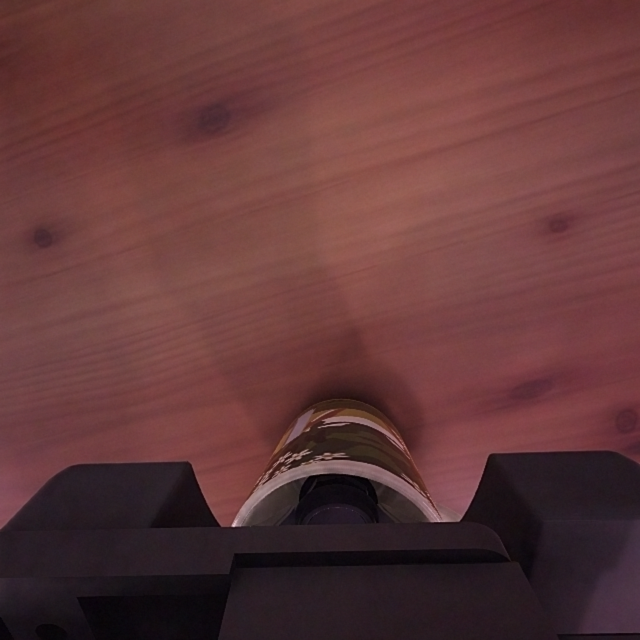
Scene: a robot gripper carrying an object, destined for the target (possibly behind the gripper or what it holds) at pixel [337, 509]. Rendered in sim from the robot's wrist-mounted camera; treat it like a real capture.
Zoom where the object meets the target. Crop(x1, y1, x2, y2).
crop(260, 440, 410, 590)
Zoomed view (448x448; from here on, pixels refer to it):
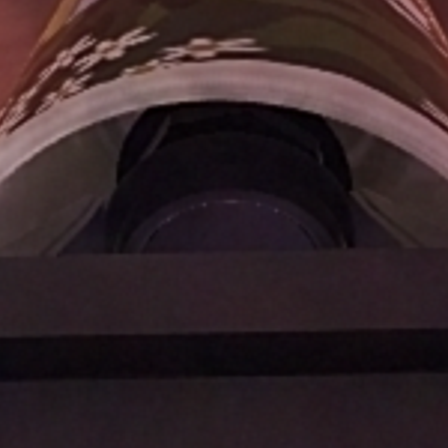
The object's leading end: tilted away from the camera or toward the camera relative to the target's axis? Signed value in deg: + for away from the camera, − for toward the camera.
-8.8
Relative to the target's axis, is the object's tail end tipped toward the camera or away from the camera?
Away
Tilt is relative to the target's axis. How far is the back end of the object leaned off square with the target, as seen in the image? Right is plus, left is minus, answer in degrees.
4.6°
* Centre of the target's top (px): (231, 206)
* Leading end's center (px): (228, 236)
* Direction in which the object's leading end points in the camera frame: [0.01, -0.27, 0.96]
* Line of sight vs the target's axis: 36.5 degrees
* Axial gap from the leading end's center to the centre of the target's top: 5 mm
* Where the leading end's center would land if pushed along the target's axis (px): (229, 213)
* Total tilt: 10.0 degrees
